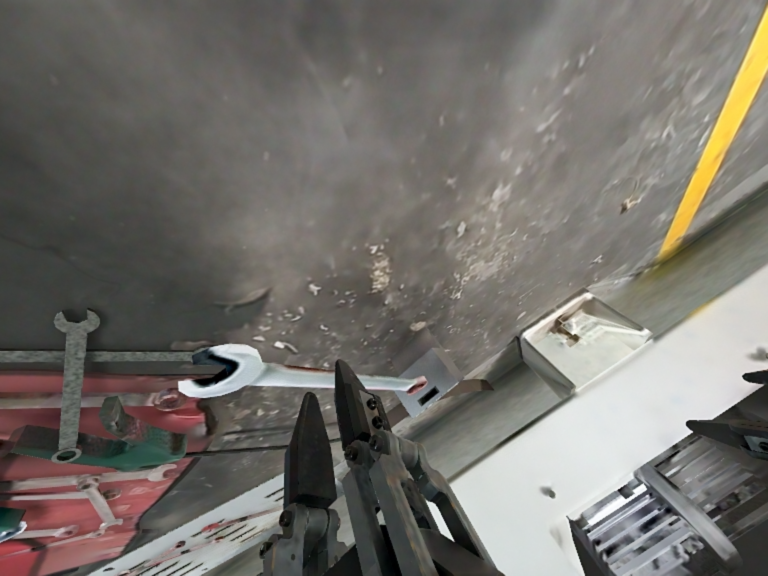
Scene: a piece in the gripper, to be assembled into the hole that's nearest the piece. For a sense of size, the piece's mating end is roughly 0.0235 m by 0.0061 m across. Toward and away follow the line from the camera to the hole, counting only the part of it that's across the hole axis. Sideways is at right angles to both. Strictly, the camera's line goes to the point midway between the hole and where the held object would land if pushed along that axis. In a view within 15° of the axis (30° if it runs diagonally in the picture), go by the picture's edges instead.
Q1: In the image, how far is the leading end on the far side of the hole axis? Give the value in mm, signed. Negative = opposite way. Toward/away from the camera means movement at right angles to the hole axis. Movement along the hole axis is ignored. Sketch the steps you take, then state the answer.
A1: Leading end at [421, 385], hole at [428, 396]
Gap along the axis ≈ 35.2 mm
Pushed straight in, it lands at [430, 381]
Its miss has a component of 8.3 px closer to the camera
Scale that way ≈ 0.83 px/mm
Offset = 8.3 / 0.83 = 10.0 mm
So: -10.0
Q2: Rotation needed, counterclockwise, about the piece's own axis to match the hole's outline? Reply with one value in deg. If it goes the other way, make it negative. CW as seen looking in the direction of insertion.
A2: 0
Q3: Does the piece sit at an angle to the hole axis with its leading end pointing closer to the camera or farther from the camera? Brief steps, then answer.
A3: Leading end at [421, 385]
50 mm back along its center line: [397, 384]
If it were straight, that would be at [402, 393]
The difference has a component of 1.8 px farther from the camera
At about 1.05 px/mm, that's 1.8 / 1.05 = 1.7 mm
Its rear end leans asin(1.7 / 50) = 2° that way, so its leading end points closer to the camera
So: Closer
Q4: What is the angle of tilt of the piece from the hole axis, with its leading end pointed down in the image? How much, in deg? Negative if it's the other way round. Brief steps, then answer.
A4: Leading end at [421, 385]
50 mm back along its center line: [397, 384]
If it were straight, that would be at [402, 393]
The difference has a component of 10.4 px up in the image
At about 1.21 px/mm, that's 10.4 / 1.21 = 8.6 mm
Its rear end leans asin(8.6 / 50) = 10° that way, so its leading end points down in the image
So: +10
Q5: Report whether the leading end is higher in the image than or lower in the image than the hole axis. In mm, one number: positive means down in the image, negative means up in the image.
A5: -12.6
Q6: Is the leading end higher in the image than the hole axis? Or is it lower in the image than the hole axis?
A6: Higher
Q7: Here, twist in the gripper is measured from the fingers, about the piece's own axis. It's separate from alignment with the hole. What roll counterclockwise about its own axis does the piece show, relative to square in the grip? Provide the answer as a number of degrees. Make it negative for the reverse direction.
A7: -5
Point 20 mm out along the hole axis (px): [422, 399]
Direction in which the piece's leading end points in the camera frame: [0.53, 0.31, 0.79]
